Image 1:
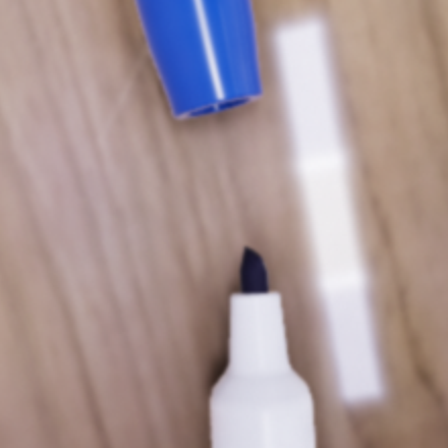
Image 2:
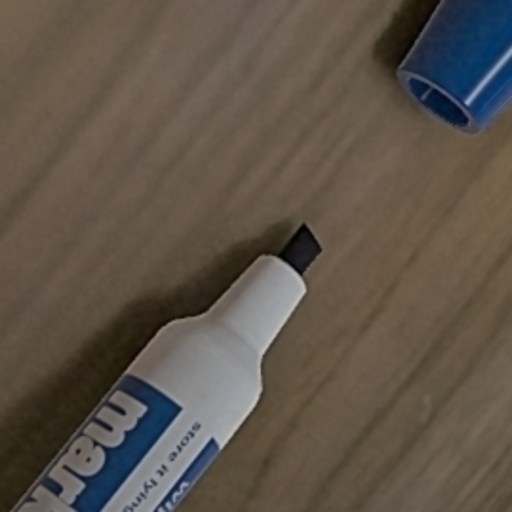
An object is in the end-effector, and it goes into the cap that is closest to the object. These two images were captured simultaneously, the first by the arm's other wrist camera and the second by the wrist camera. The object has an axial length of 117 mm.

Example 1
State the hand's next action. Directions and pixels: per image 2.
Tilt the object's rear end 17° away from the camera, pivoting on its leading end. Move the object 3.0 mm right and 3.2 mm toward the camera. Then slide it straight in.
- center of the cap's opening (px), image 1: (218, 107)
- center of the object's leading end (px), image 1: (249, 245)
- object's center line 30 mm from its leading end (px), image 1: (258, 412)
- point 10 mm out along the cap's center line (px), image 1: (232, 167)
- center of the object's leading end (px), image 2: (312, 227)
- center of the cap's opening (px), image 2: (437, 102)
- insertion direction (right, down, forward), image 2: [0.61, -0.78, -0.14]
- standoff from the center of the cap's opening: 24.6 mm
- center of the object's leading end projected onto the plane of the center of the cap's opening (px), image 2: (417, 95)
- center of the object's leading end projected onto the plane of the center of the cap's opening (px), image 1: (217, 110)
